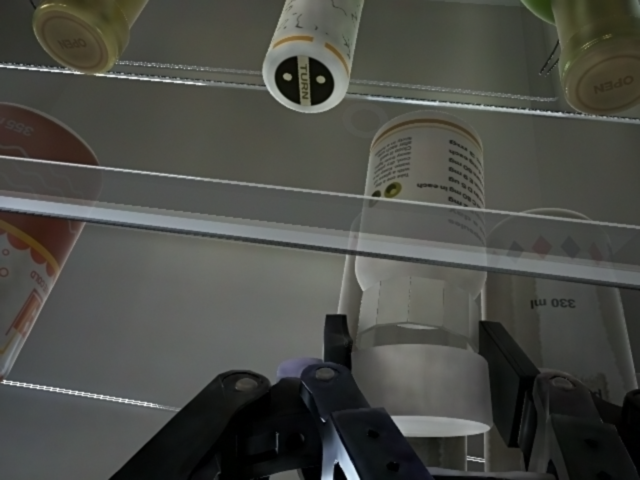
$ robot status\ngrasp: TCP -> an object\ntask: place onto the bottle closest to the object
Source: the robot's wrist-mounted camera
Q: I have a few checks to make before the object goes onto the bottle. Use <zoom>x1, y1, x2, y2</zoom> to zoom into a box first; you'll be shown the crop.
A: <zoom>300, 260, 520, 480</zoom>
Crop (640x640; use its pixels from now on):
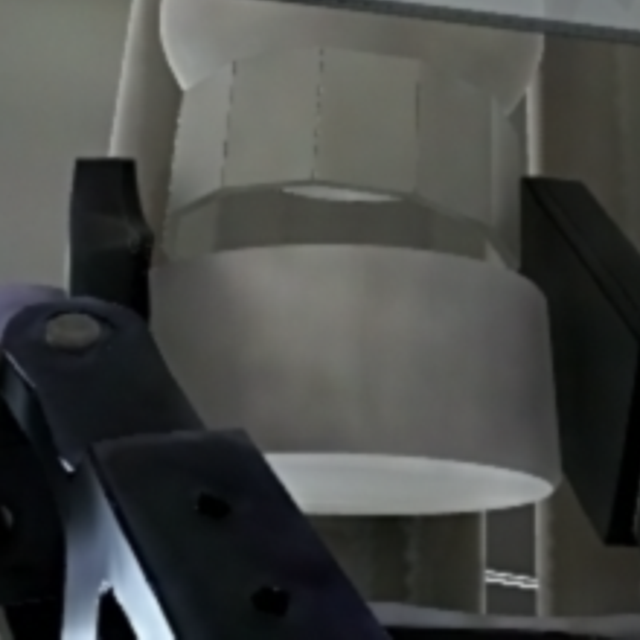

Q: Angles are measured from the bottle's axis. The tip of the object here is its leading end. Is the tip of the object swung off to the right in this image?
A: No.

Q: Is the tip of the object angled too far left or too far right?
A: Too far left

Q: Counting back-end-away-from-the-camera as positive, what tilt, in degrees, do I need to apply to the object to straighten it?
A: -6 degrees

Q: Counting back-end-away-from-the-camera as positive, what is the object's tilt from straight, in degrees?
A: 6 degrees
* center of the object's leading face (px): (328,303)
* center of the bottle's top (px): (334,259)
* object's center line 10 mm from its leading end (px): (331,399)
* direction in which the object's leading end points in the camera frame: [0.05, -0.88, 0.46]
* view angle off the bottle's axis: 68°
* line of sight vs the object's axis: 76°
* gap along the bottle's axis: 0.0050 m
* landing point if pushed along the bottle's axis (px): (331,258)
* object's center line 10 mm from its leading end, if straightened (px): (322,396)
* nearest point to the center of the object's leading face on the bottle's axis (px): (332,303)
